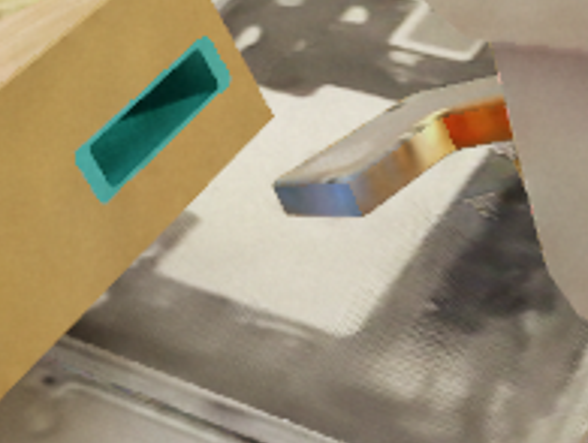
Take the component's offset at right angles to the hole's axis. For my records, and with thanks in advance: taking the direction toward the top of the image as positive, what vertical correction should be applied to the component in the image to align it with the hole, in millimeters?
+7.6 mm
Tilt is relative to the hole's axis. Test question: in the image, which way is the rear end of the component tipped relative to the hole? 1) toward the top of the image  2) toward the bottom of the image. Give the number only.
2
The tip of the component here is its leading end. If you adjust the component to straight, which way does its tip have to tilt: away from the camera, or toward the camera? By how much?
Toward the camera, 12 degrees
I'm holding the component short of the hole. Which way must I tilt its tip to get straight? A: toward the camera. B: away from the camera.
A
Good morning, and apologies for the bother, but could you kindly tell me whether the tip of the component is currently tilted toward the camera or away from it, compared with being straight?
Away
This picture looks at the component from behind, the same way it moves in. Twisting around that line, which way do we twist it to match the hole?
Counterclockwise.
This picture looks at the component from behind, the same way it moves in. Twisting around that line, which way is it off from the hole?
Clockwise.
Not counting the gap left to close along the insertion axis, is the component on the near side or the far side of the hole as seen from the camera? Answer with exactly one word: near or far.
near
